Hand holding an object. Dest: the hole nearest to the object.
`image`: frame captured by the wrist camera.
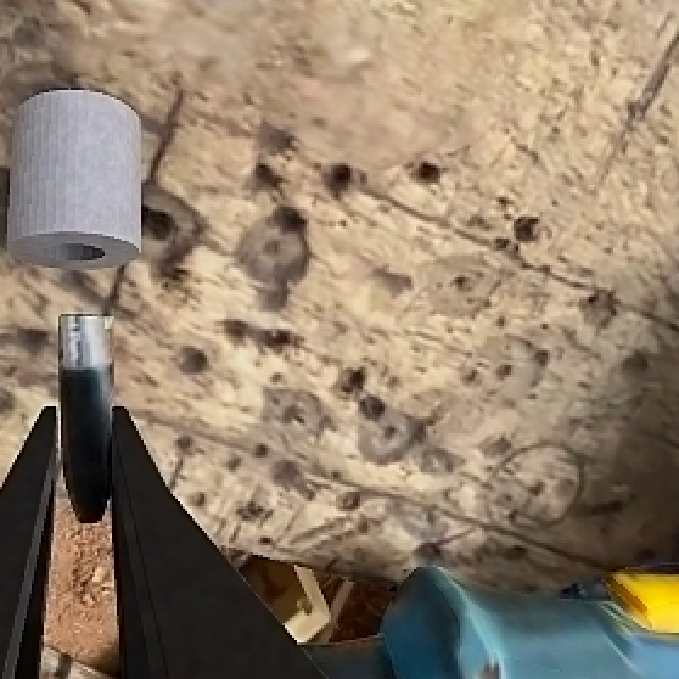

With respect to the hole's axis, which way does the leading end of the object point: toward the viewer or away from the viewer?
Toward
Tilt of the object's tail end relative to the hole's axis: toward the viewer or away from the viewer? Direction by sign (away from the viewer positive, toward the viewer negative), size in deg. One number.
12
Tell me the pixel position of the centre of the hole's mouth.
[74, 253]
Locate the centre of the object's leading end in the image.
[86, 314]
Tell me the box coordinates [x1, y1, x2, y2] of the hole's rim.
[43, 243, 104, 261]
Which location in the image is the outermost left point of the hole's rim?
[43, 252]
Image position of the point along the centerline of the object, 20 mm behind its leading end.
[86, 397]
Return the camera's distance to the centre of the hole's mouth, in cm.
13.1 cm
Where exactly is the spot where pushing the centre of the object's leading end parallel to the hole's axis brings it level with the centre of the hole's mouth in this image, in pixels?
[88, 257]
